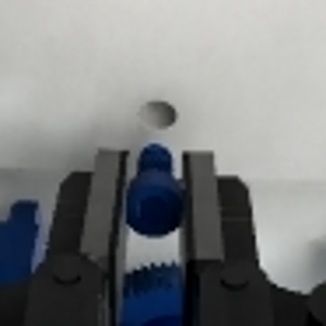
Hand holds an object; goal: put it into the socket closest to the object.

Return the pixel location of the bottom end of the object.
[155, 159]

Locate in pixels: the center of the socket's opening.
[157, 115]

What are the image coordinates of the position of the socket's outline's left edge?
[138, 114]

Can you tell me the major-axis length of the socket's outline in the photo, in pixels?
38

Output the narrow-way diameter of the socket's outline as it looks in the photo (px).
28

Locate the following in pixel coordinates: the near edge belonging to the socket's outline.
[158, 101]

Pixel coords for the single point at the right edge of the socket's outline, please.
[176, 116]

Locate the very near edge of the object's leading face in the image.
[156, 143]

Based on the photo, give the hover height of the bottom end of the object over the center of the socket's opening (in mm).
6.1

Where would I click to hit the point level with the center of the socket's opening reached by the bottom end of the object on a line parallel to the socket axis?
[156, 141]

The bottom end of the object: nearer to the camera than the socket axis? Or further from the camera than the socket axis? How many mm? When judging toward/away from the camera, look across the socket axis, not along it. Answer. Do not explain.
8.7 mm further

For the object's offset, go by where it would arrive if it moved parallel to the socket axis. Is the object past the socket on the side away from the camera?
Yes

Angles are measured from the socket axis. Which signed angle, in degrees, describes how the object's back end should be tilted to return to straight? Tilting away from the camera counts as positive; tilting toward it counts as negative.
+22°

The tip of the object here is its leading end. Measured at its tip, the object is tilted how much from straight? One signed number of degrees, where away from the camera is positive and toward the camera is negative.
+22°

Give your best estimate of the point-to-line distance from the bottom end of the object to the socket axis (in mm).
8.7
